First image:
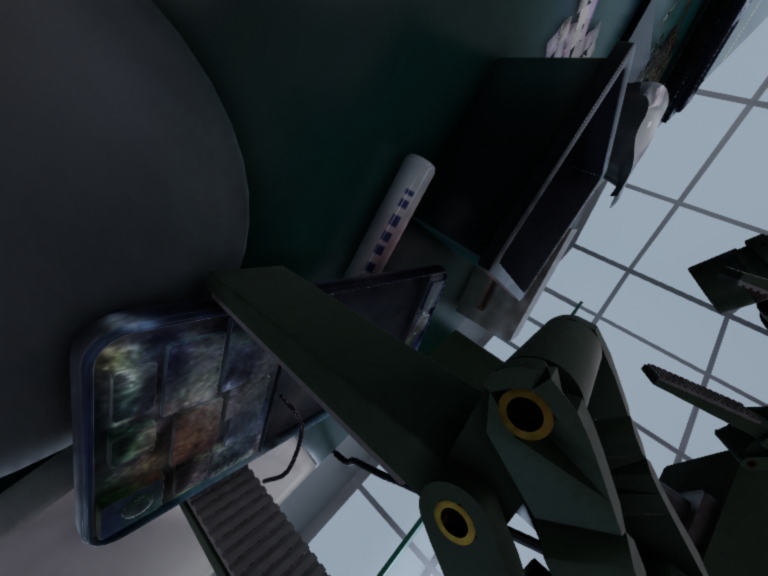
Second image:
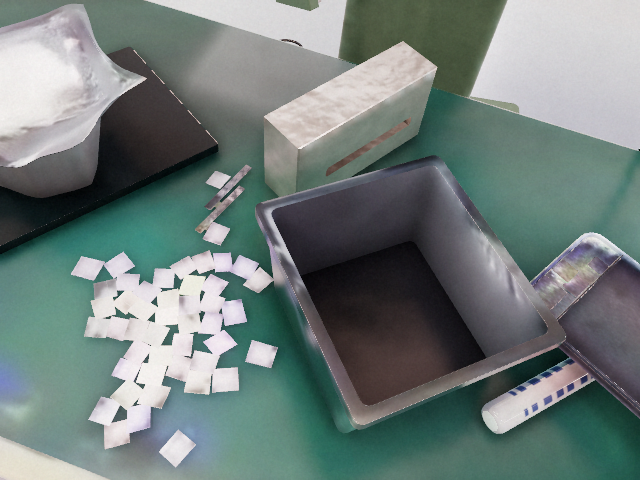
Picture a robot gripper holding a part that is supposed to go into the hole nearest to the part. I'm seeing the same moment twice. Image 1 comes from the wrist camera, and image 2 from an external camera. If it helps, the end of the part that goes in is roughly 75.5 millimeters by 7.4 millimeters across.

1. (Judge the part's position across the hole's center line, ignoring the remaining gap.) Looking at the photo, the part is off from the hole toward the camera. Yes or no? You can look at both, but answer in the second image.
No
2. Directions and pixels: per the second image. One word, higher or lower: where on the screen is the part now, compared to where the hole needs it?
higher
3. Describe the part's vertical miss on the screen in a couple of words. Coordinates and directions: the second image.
Too far up
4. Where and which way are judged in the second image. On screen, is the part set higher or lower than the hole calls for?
higher
